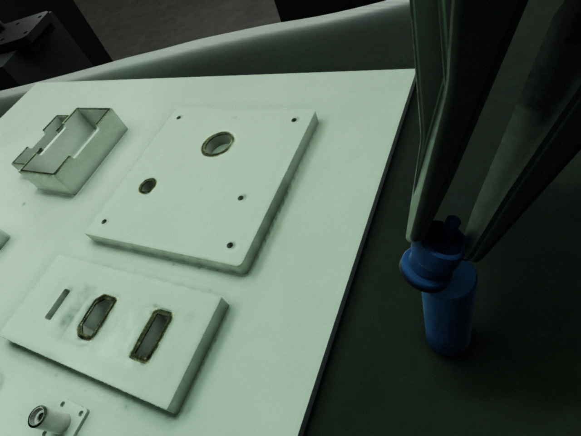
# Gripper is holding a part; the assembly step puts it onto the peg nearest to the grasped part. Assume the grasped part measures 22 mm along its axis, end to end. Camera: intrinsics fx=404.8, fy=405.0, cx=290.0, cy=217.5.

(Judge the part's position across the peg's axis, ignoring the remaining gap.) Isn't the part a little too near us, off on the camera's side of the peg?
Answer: Yes
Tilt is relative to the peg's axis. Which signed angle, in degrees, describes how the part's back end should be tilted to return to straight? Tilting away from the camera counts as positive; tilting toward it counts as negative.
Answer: -9.1°
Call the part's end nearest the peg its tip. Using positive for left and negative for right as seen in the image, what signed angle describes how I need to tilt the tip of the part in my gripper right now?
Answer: -21.0°
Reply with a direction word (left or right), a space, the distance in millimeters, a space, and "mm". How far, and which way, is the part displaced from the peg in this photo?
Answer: left 7 mm
